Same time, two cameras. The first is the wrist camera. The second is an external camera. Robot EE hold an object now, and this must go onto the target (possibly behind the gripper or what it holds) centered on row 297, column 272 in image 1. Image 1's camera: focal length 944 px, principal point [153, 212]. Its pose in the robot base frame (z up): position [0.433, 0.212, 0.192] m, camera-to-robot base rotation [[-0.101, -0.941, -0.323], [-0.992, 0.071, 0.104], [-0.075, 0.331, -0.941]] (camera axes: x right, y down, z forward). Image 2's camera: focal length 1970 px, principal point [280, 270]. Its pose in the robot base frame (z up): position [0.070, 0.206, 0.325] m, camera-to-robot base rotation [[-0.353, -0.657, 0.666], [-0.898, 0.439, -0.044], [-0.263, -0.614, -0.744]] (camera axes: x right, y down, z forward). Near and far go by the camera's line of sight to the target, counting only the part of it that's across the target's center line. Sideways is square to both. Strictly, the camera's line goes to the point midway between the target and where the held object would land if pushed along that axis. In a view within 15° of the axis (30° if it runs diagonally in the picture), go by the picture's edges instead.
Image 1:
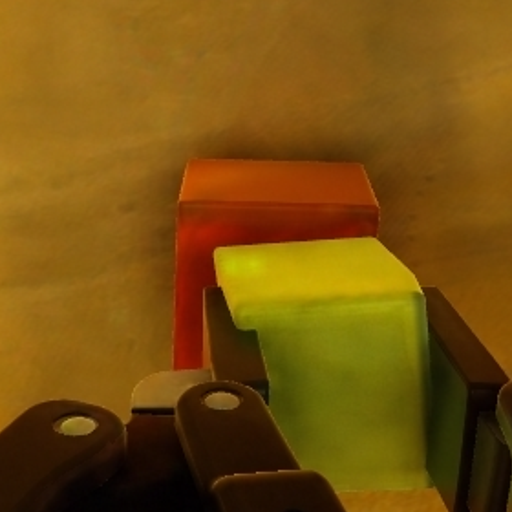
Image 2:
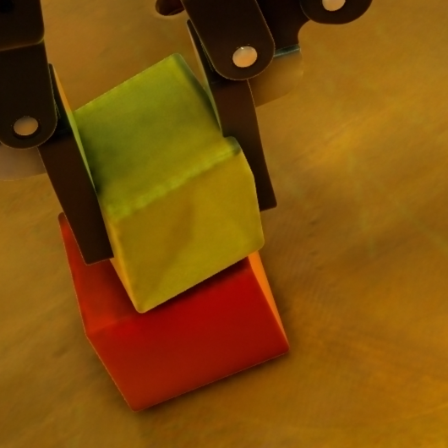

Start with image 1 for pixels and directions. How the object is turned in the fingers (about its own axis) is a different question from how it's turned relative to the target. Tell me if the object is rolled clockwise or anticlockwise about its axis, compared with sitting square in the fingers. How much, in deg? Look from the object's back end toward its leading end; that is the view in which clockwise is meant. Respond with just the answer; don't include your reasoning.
9 deg anticlockwise
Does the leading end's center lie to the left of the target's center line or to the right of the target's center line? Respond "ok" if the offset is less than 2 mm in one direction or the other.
right
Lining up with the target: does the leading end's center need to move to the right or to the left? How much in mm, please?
5.0 mm left
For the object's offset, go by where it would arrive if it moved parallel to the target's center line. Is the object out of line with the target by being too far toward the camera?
No
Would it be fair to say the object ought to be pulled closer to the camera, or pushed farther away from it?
pulled
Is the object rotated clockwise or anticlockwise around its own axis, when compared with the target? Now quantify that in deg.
9 deg anticlockwise
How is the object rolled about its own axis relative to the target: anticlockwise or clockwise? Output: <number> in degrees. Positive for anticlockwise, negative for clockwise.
9
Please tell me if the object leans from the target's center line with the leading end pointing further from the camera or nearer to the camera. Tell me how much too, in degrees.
1 deg further
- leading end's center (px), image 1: [303, 323]
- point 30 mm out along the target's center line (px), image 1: [280, 377]
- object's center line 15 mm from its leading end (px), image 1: [310, 360]
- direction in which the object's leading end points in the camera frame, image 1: [0.08, -0.31, 0.95]
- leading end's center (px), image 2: [174, 231]
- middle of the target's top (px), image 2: [150, 240]
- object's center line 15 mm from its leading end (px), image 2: [151, 183]
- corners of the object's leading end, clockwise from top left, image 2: [85, 215], [207, 151], [269, 249], [140, 317]
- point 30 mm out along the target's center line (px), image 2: [103, 145]
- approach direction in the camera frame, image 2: [0.26, 0.61, 0.74]
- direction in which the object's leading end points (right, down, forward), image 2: [0.27, 0.63, 0.73]
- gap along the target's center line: 3.3 mm
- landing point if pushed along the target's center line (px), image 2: [179, 241]
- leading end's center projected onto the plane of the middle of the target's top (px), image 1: [302, 315]
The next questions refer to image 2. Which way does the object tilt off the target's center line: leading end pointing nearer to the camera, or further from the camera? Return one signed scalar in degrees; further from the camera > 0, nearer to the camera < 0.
-1
